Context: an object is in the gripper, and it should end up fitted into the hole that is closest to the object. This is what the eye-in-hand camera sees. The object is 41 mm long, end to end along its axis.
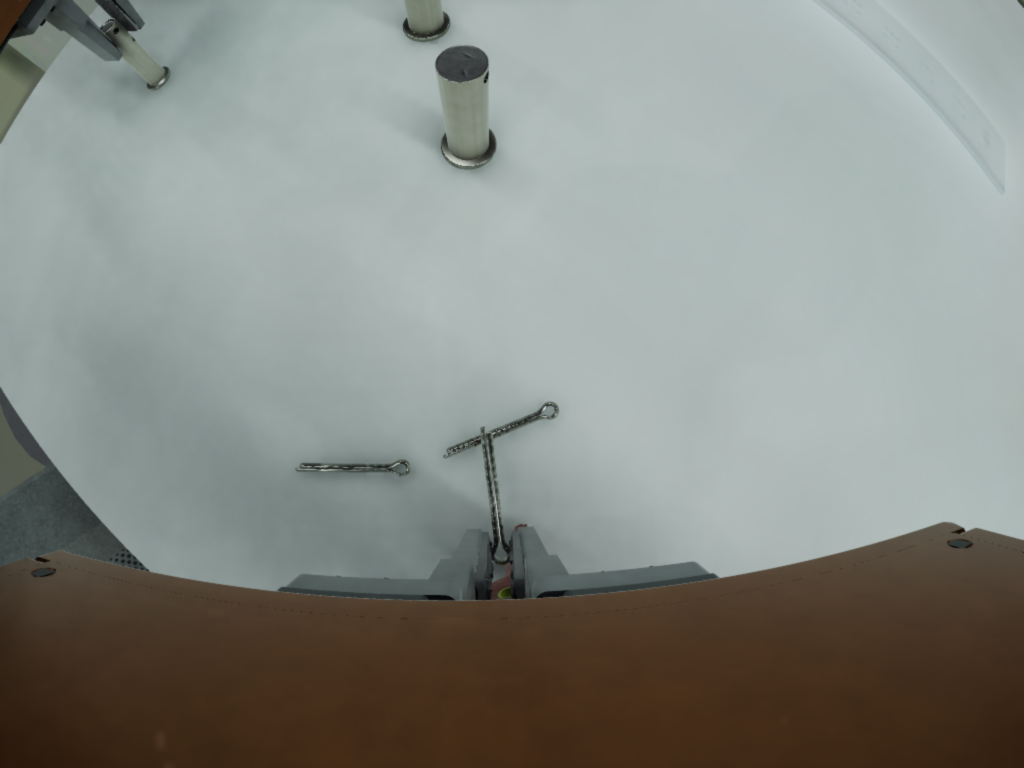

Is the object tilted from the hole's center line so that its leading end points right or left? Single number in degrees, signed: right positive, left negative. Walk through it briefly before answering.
Leading end at [502, 564]
30 mm back along its center line: [490, 464]
If it were straight, that would be at [472, 467]
The difference has a component of 17.5 px right
At about 3.57 px/mm, that's 17.5 / 3.57 = 4.9 mm
Its tail end leans asin(4.9 / 30) = 9° that way, so its leading end points left
Final answer: -9
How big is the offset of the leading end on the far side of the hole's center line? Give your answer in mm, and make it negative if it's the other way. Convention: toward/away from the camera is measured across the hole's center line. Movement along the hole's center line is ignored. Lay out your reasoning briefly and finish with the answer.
Leading end at [502, 564], hole at [515, 590]
Gap along the axis ≈ 10.1 mm
Pushed straight in, it lands at [512, 594]
Its miss has a component of 2.6 px closer to the camera
Scale that way ≈ 1.3 px/mm
Offset = 2.6 / 1.3 = 2.0 mm
Final answer: -2.0
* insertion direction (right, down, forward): [0.28, 0.96, -0.02]
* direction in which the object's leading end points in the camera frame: [0.11, 0.99, -0.02]
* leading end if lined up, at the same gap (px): [506, 561]
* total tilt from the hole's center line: 9°
